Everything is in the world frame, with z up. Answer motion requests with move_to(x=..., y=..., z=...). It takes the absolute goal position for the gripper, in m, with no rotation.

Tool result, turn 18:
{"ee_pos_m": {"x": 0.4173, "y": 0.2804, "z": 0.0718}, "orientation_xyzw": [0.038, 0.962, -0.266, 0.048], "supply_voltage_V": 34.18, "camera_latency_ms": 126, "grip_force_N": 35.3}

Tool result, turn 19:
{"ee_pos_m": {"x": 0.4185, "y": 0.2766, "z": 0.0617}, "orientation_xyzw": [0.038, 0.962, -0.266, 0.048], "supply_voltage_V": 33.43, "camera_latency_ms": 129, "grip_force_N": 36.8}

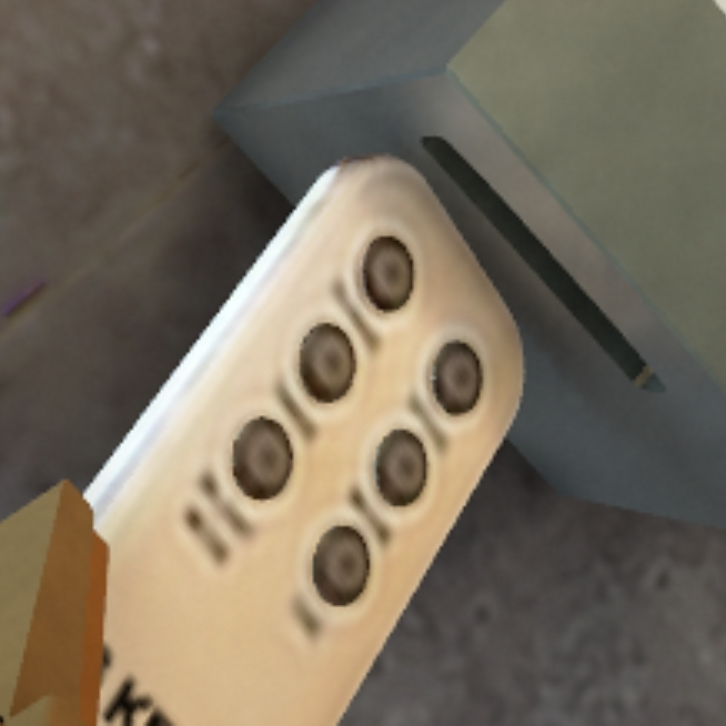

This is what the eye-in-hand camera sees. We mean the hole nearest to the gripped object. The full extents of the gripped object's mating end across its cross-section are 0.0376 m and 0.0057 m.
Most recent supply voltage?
33.43 V
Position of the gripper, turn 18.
{"x": 0.4173, "y": 0.2804, "z": 0.0718}
